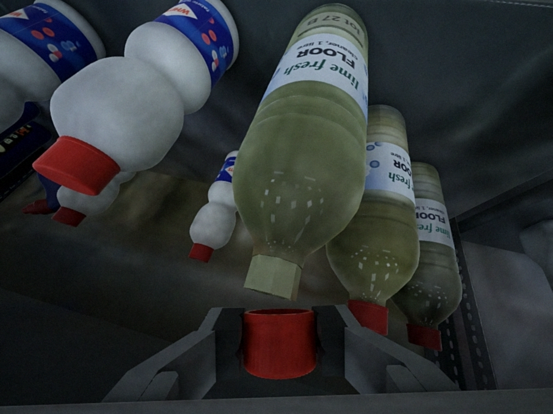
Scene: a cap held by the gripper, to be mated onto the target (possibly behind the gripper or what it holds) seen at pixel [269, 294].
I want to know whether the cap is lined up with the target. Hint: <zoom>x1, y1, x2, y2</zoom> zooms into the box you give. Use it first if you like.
<zoom>240, 240, 370, 370</zoom>
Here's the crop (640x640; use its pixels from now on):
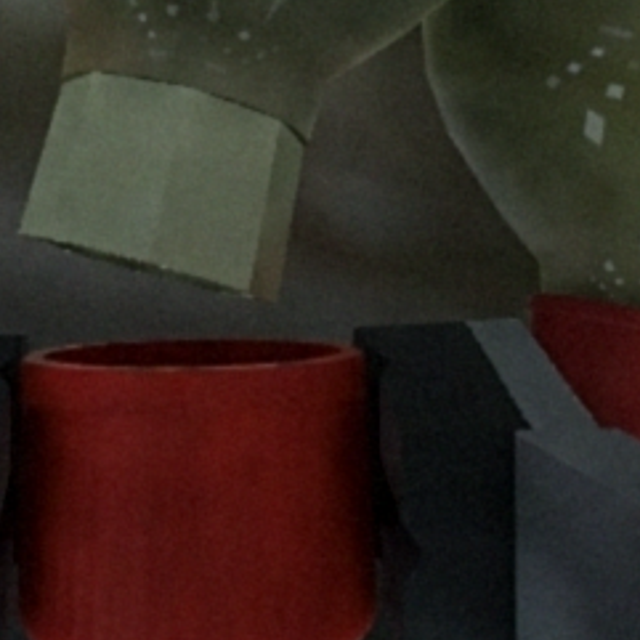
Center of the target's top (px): (144, 268)
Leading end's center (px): (192, 351)
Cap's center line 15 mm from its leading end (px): (196, 557)
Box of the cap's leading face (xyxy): [18, 337, 366, 370]
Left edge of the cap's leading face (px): (20, 355)
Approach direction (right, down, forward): [0.24, -0.85, 0.46]
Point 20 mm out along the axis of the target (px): (84, 519)
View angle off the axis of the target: 87°
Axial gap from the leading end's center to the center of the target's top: 0.56 cm
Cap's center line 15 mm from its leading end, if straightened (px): (150, 554)
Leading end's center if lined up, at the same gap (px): (128, 333)
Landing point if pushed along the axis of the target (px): (206, 284)

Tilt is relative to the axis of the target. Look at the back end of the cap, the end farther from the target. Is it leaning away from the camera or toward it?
Away

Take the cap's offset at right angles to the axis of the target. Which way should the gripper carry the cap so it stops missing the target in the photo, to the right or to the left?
It should carry it to the left.

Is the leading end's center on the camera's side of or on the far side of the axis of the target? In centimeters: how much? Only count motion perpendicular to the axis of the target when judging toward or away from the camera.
Can't tell exactly from this view: probably between 1.40 cm to the camera's side and 0.50 cm to the far side. I'd look again from closer, or from another side.
